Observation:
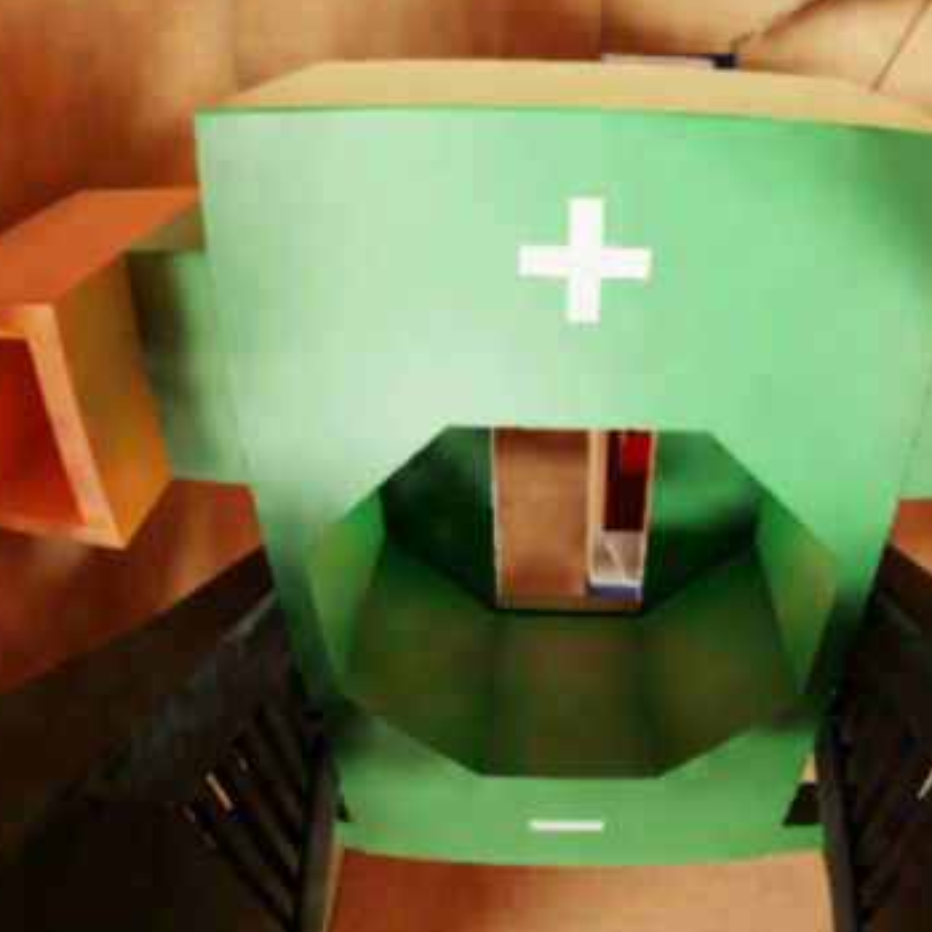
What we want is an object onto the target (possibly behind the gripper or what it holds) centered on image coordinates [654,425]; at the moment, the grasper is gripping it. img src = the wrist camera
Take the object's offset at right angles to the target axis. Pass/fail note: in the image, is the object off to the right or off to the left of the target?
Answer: Off to the left
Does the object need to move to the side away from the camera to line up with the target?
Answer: Yes
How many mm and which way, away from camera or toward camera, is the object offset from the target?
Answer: 4.5 mm toward the camera.
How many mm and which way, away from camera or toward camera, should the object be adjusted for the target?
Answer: 4.5 mm away from the camera.
